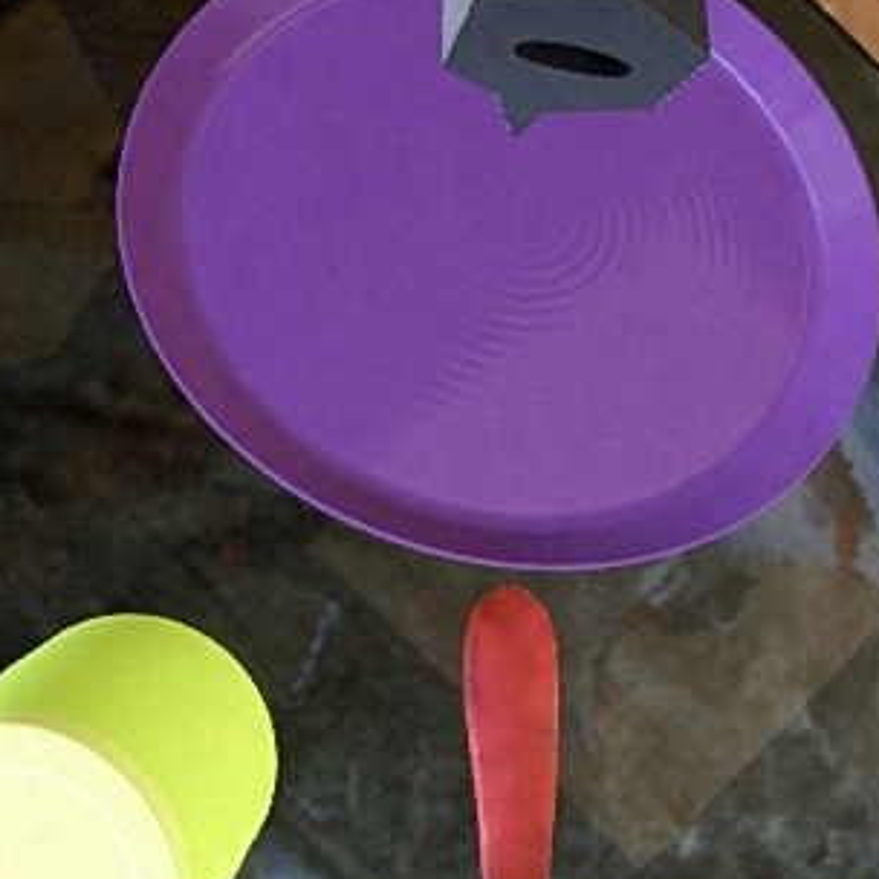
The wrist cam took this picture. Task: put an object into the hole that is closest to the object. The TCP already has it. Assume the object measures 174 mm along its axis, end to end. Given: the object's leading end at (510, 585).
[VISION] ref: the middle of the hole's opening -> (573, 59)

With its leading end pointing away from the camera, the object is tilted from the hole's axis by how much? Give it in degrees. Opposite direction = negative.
10

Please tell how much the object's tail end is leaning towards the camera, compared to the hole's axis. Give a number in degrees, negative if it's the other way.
10

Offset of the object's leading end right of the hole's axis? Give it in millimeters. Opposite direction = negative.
-10

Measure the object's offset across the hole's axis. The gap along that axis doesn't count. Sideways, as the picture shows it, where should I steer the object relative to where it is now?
Further right

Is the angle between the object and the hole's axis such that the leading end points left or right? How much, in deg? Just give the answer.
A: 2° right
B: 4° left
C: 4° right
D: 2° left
B
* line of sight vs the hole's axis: 55°
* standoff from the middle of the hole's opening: 118 mm
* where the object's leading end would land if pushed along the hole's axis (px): (524, 57)
